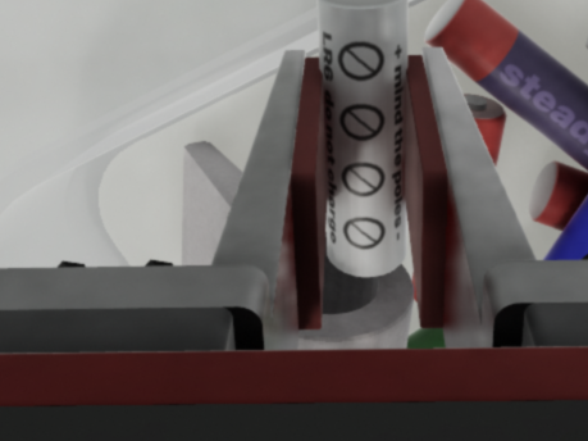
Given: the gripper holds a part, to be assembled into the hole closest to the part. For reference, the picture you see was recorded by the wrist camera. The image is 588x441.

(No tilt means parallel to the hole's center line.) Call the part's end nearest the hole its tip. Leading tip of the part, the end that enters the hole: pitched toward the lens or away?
Away

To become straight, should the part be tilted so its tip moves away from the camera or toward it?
It should be tilted so its tip moves toward the camera.

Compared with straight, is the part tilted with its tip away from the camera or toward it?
It's tilted with its tip away from the camera.

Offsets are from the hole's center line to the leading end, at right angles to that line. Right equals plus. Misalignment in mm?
7.2 mm

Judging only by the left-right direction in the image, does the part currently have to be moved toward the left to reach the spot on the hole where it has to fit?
Yes

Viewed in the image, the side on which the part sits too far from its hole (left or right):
Right

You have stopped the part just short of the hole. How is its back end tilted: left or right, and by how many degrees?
Left, 7°

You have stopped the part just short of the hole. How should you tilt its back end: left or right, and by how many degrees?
Right, 7°
